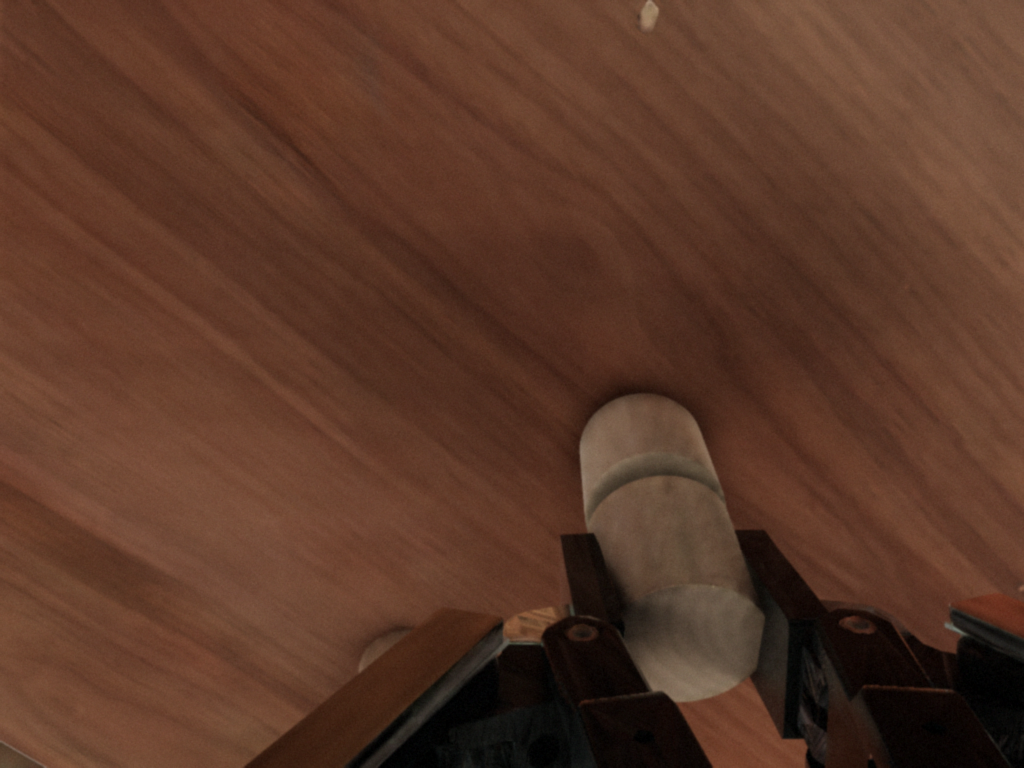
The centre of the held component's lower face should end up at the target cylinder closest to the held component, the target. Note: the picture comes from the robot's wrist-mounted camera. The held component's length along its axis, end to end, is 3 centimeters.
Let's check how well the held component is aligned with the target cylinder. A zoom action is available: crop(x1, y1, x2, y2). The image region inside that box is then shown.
crop(500, 360, 830, 690)
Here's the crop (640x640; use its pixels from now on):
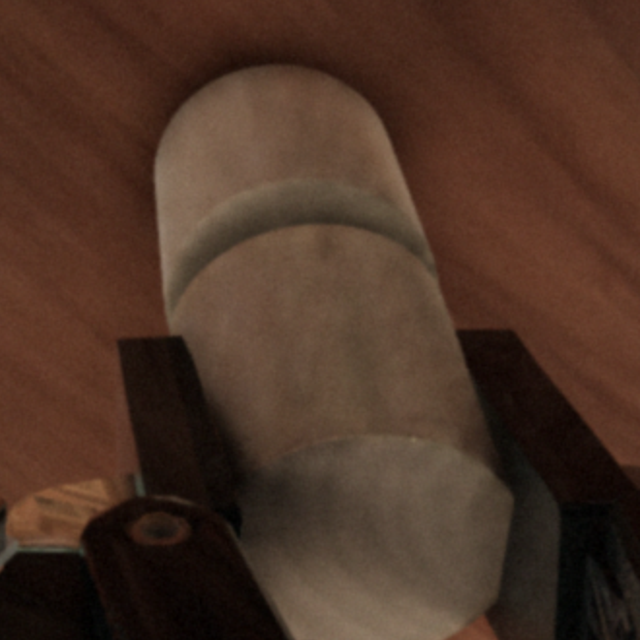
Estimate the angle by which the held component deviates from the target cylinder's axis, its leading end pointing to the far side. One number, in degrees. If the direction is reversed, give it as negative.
-6
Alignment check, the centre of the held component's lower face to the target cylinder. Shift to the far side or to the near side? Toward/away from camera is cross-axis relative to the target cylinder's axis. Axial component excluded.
near side
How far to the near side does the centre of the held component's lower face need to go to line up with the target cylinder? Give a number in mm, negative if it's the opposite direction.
1.6
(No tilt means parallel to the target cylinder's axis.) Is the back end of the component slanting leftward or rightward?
It slants rightward.
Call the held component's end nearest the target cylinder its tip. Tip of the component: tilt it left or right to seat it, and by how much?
Right by 2°
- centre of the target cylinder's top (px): [301, 300]
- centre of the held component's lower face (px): [306, 333]
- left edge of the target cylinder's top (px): [166, 326]
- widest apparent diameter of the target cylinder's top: 276 px
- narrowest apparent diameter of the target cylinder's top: 231 px
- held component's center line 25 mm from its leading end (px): [353, 512]
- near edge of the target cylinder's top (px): [275, 182]
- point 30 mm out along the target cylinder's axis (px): [341, 484]
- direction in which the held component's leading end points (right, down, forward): [-0.02, -0.49, 0.87]
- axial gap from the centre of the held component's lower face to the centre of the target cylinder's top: 3.8 mm
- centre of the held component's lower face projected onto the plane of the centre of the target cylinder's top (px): [302, 313]
